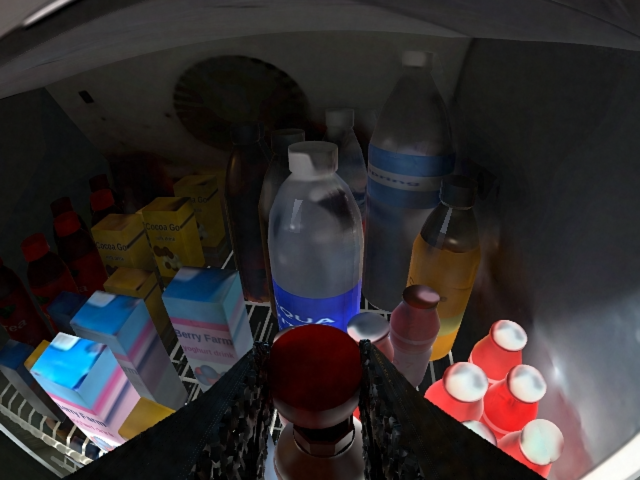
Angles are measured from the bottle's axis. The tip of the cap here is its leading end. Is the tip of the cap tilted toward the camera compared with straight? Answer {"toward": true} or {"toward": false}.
{"toward": false}
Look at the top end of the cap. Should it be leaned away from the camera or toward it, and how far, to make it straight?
Away from the camera, 12 degrees
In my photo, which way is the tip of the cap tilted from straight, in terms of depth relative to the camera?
Away from the camera
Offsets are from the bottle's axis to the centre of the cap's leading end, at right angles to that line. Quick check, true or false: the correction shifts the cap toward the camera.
False
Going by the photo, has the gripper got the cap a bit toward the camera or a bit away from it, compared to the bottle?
A bit toward the camera, 1.9 mm.
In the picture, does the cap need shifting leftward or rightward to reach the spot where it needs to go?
It needs shifting rightward.
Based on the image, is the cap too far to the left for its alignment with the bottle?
Yes
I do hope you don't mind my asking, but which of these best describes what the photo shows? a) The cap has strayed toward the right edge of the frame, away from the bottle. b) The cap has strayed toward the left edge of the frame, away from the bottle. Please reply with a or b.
b
